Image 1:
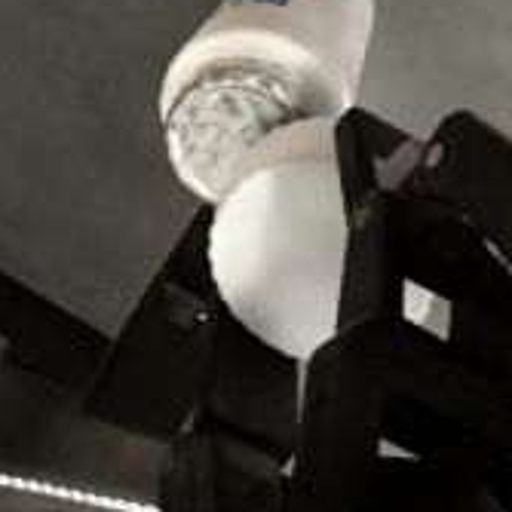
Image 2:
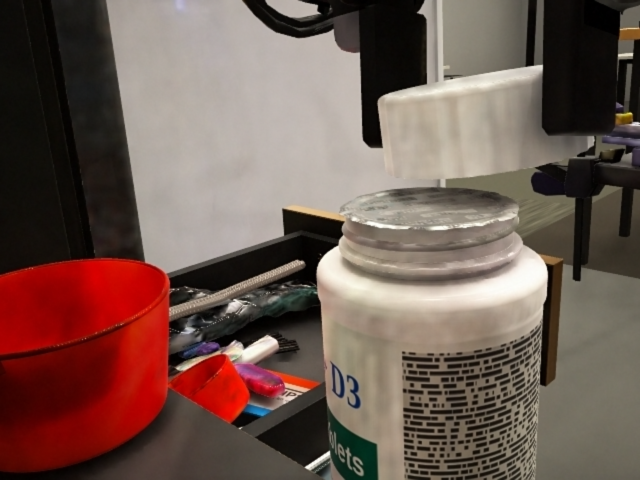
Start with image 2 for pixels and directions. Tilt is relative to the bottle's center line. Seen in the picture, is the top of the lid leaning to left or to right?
left

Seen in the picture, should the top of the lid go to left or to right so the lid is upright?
right

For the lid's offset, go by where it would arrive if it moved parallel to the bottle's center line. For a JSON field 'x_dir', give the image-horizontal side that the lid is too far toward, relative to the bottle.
right

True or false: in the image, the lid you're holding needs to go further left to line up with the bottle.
True

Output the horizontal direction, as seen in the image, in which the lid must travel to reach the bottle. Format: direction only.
left

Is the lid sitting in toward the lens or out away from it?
out

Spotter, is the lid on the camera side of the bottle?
No
